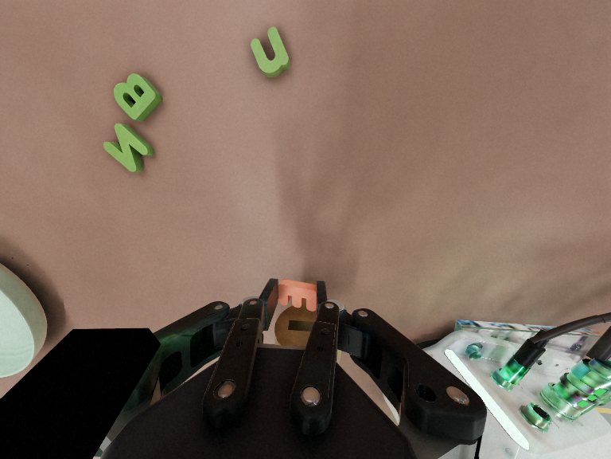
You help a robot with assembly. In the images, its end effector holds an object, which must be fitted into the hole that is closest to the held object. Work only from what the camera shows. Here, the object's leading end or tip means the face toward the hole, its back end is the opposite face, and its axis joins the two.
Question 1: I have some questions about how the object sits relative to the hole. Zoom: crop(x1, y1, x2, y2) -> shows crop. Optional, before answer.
crop(240, 240, 360, 360)
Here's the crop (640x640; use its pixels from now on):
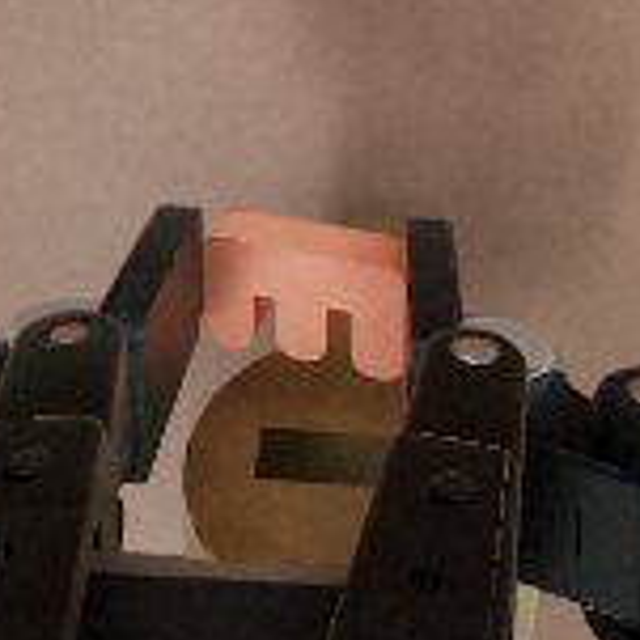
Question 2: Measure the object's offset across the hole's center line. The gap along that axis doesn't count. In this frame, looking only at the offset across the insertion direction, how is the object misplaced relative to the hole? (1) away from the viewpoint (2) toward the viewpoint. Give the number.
1
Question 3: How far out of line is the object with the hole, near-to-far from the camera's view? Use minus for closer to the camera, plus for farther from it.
+8.8 mm
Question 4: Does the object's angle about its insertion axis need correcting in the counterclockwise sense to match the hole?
Yes.
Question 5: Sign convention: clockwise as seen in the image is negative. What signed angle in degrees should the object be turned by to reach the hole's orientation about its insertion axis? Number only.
12
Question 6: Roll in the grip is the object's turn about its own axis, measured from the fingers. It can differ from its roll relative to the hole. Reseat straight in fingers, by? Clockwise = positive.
-12°
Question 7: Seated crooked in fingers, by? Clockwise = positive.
+12°
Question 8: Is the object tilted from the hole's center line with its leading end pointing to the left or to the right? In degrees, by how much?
Right, 1°
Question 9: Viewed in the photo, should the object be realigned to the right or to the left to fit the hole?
Right
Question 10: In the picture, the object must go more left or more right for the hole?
More right
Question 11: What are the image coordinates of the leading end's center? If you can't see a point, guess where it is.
[307, 347]
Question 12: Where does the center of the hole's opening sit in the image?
[367, 459]
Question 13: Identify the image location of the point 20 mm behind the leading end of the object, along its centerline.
[312, 239]
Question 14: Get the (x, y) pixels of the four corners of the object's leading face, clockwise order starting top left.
[227, 311], [406, 349], [396, 386], [209, 344]
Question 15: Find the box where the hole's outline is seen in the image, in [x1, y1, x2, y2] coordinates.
[253, 427, 480, 494]
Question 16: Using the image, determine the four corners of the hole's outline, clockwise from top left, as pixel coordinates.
[261, 427], [474, 441], [480, 494], [253, 478]
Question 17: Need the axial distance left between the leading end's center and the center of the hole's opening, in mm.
12.6 mm
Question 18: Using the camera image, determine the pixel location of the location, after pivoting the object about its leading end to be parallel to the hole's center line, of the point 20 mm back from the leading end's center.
[313, 239]
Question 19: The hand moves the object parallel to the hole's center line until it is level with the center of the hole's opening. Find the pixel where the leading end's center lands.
[304, 410]
